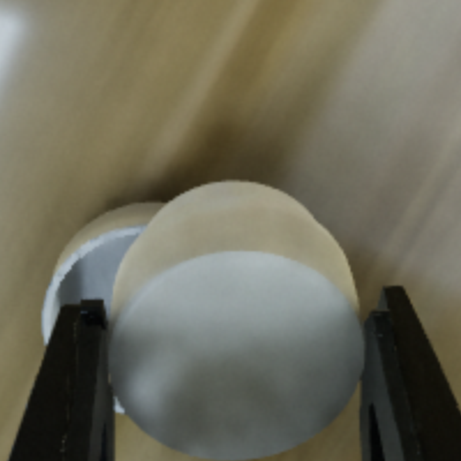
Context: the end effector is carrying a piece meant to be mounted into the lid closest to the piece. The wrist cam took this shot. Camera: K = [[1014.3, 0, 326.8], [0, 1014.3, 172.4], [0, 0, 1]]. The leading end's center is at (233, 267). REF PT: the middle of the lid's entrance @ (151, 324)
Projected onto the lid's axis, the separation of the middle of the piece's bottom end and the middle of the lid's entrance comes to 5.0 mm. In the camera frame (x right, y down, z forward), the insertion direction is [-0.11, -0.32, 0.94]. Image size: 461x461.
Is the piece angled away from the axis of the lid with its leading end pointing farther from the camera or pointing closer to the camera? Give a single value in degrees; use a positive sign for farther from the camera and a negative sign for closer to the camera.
-7
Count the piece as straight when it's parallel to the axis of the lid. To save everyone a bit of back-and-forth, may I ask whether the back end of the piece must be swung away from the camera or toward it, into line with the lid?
Toward
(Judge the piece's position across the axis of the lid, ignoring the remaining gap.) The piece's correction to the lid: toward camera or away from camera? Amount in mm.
Away from camera, 12.3 mm.
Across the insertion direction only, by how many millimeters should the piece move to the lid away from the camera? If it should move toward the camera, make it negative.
+12.3 mm
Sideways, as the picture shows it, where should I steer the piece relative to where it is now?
Further left
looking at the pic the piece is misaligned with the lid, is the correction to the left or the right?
to the left
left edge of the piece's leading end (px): (135, 265)
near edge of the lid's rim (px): (152, 232)
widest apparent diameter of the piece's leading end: 193 px
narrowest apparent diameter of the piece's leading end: 164 px
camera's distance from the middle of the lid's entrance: 16.3 cm
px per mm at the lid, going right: 6.5
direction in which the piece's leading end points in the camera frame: [-0.11, -0.43, 0.89]
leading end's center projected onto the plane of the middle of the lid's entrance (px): (232, 253)
